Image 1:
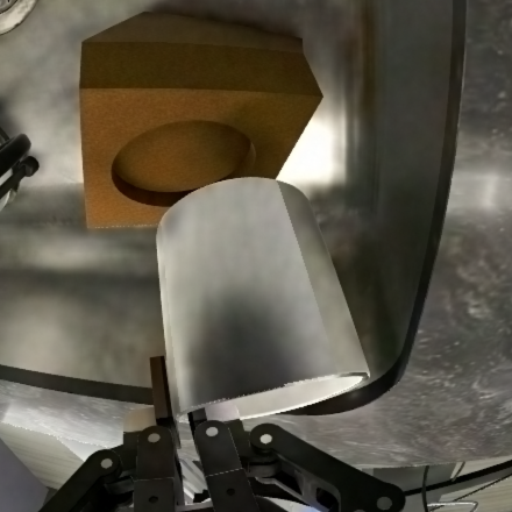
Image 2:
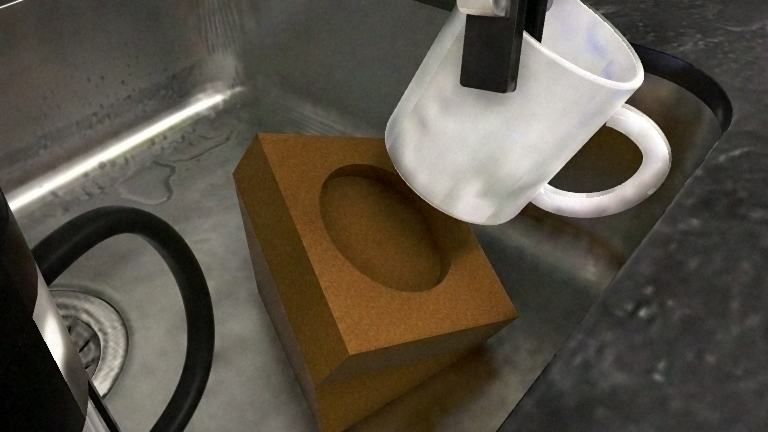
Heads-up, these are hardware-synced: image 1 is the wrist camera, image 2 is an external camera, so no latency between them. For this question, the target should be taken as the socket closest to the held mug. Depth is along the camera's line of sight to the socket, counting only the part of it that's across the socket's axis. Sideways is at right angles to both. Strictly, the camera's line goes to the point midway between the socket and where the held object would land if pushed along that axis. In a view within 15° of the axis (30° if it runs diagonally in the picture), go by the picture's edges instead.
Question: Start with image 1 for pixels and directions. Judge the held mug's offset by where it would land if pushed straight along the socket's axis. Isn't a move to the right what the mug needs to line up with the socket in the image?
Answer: No
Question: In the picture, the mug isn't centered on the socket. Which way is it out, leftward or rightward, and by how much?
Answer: Rightward, 19.6 mm
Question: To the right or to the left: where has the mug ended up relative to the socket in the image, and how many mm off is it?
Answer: To the right, 19.6 mm
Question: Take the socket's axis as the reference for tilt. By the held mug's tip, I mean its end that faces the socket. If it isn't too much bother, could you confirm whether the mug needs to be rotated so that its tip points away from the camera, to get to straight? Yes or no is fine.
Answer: No
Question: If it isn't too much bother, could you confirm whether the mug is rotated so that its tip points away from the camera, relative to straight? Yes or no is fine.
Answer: Yes
